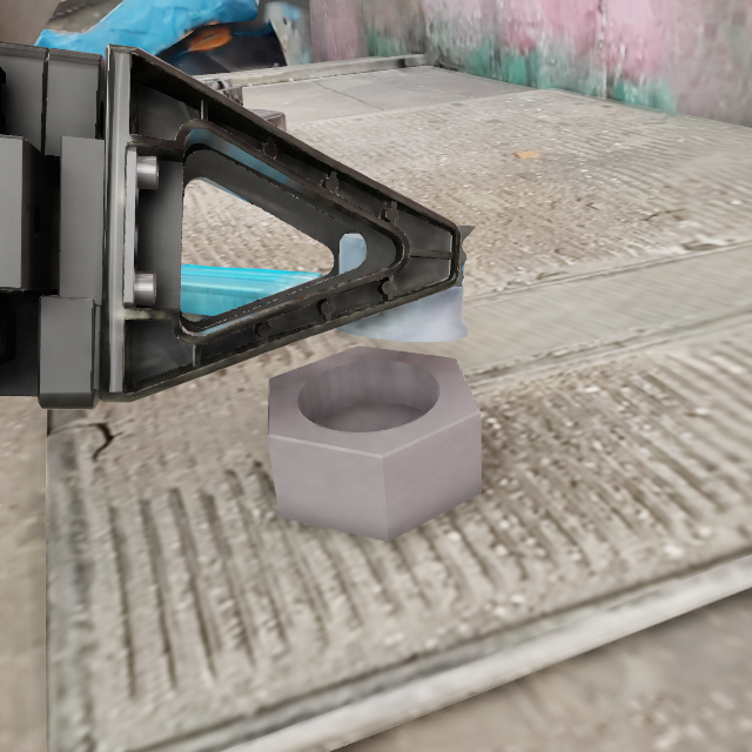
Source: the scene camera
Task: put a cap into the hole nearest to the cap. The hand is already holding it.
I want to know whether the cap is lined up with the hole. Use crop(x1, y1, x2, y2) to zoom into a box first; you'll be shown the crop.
crop(120, 150, 520, 550)
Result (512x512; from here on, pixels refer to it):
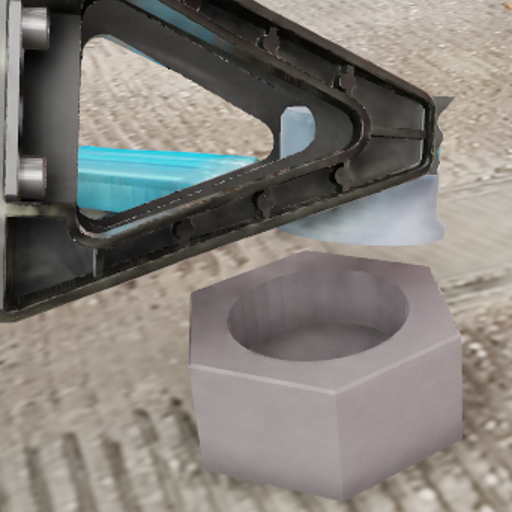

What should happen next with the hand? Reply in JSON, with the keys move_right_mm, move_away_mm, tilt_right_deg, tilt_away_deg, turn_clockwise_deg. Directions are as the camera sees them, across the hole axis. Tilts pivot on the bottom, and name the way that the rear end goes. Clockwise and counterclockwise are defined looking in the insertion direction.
{"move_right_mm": -8.7, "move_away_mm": -6.7, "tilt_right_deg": -8, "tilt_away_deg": -14, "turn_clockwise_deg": 0}

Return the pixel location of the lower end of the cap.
(358, 228)

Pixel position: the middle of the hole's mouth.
(318, 311)

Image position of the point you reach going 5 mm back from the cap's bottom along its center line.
(360, 201)

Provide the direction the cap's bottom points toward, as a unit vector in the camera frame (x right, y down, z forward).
[-0.07, 0.97, 0.23]

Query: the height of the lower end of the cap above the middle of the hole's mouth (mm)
13.6 mm

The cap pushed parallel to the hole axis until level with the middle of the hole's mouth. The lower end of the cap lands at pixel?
(361, 291)

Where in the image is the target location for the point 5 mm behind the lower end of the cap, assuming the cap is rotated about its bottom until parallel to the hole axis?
(356, 203)

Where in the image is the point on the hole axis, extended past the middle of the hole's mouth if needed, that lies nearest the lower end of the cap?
(312, 246)
